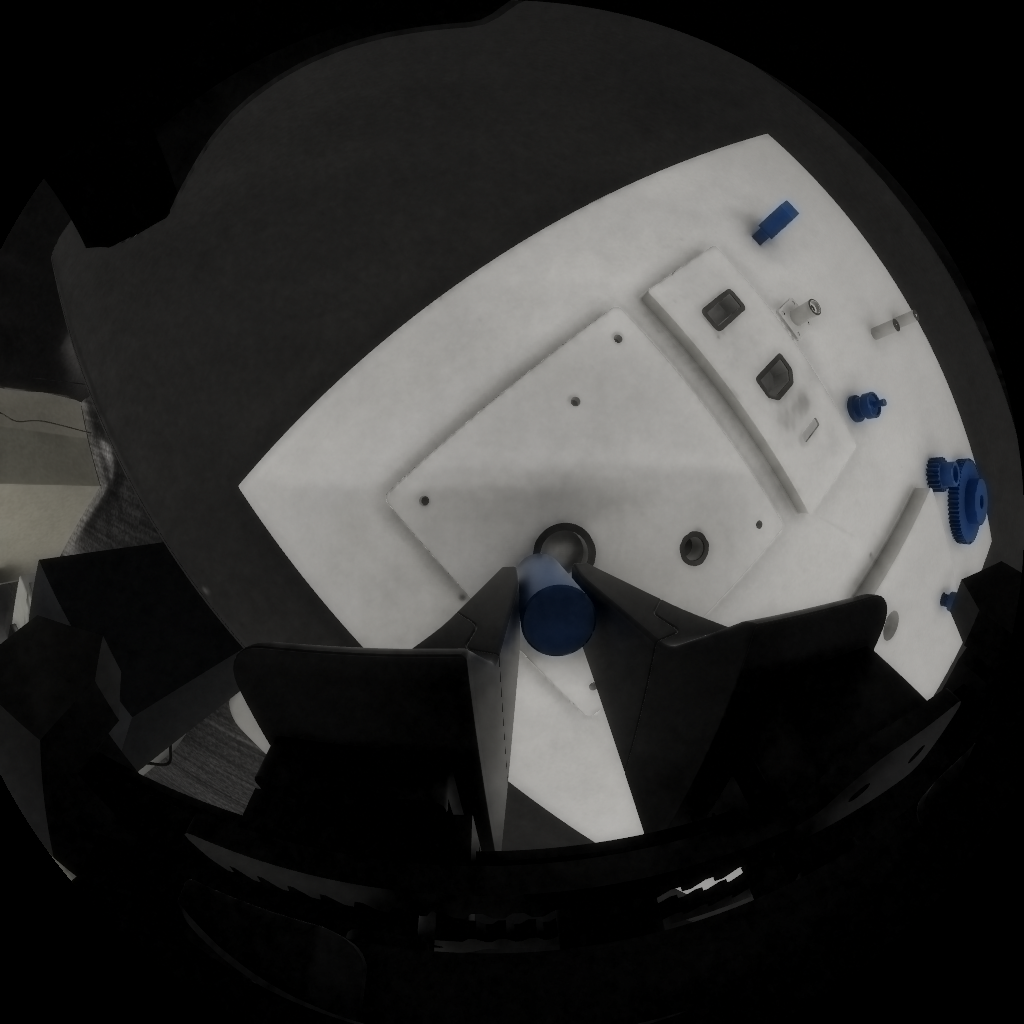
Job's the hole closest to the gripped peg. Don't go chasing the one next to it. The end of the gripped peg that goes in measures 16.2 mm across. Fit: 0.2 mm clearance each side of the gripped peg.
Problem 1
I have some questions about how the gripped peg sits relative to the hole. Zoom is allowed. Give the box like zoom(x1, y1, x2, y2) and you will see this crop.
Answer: zoom(460, 470, 630, 640)
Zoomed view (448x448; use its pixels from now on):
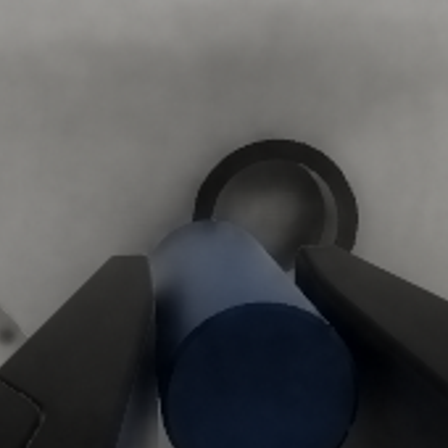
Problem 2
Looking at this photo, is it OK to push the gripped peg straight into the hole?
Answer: Not yet. Move the gripped peg 9 mm right and 7 mm toward the top of the picture. Then slide it straight in.
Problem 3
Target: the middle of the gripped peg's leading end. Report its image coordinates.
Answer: x=208, y=281
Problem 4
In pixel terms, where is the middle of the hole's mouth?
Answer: x=276, y=224
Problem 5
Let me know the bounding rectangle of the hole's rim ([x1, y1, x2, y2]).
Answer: [211, 160, 338, 287]
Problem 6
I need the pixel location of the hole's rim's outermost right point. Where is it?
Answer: x=339, y=223
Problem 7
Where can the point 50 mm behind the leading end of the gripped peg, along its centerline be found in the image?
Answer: x=268, y=401
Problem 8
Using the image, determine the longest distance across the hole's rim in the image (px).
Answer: 131 px
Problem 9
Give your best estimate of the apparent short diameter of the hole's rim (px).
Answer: 125 px
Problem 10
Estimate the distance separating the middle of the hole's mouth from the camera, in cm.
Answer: 13.4 cm
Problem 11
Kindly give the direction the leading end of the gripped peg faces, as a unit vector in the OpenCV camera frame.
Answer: [-0.03, -0.03, 1.00]
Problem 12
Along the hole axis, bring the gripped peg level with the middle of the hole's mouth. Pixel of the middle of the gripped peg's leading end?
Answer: x=206, y=279
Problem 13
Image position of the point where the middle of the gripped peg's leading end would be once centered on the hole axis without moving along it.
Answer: x=278, y=226
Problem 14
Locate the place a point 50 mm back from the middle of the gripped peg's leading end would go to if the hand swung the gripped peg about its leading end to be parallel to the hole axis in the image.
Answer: x=279, y=398
